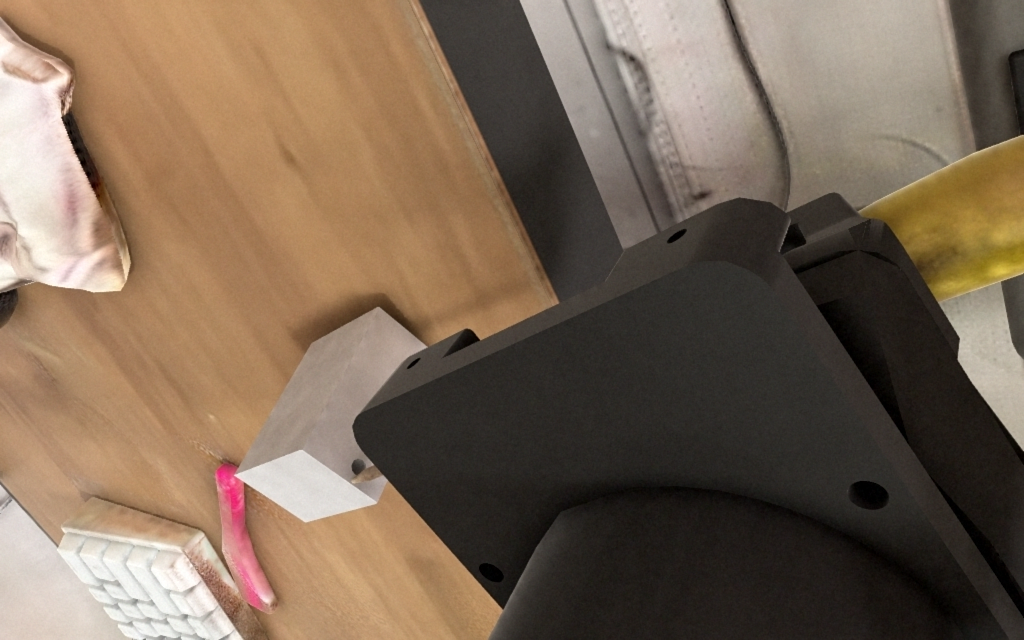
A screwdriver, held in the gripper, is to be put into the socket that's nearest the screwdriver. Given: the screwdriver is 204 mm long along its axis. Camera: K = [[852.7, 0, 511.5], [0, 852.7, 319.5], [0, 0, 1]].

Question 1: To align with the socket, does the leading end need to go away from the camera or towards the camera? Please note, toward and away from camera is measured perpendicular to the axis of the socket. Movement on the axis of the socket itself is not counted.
Away
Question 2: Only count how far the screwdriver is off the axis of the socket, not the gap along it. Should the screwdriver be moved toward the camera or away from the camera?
away from the camera
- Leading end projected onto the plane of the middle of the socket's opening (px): (353,481)
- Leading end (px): (353,481)
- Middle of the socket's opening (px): (358,467)
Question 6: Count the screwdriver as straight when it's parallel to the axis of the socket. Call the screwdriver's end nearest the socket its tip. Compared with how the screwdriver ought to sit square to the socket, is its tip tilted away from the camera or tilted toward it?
Toward it
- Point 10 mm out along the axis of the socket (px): (376,461)
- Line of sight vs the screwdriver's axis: 41.1°
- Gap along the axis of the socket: 0 mm
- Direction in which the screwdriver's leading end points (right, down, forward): [-0.73, 0.37, 0.57]
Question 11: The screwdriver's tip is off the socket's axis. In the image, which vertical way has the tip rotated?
Down
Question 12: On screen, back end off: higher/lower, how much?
Higher, 3.8°
